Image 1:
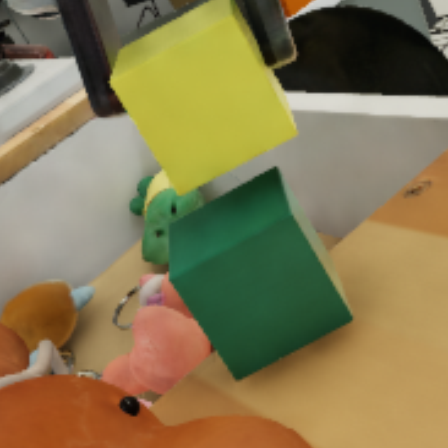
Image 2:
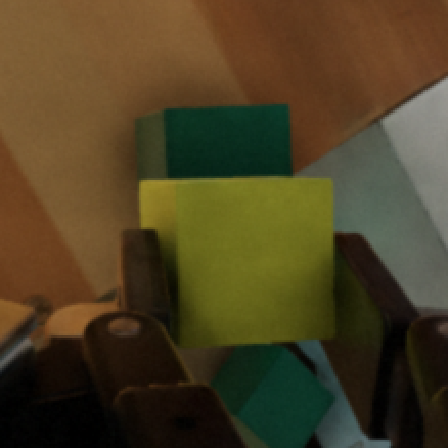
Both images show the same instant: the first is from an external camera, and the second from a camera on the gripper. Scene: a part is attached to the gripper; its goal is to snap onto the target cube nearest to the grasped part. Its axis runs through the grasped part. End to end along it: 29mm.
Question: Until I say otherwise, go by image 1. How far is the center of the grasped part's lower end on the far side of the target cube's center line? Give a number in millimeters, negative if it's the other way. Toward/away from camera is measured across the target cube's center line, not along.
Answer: 14
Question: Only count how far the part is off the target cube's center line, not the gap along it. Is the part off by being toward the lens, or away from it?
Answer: Away from the lens, 14 mm.
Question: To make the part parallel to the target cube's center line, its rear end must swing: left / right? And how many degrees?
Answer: left, 1 degree
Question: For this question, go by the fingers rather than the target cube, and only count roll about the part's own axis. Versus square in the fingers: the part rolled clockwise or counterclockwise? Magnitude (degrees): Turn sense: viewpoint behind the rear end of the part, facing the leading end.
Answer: counterclockwise, 2 degrees
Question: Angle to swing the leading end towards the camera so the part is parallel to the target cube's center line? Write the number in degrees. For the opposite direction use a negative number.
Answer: -1
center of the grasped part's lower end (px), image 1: (236,145)
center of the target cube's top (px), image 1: (225,218)
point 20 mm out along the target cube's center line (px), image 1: (178,143)
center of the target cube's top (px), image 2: (231,172)
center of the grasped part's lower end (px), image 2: (208,247)
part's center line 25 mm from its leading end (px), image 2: (249,260)
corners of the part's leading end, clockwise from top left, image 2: (138,180), (274,176), (276,312), (142,320)
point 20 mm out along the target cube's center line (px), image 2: (265,171)
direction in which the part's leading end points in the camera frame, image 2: [-0.20, -0.04, 0.98]
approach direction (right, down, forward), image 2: [-0.21, -0.02, 0.98]
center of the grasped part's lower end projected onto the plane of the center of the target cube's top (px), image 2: (197,244)
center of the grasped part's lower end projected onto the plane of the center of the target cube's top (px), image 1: (253,175)
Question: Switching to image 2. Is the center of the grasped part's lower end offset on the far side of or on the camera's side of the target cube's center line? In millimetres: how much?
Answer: camera's side, 6 mm
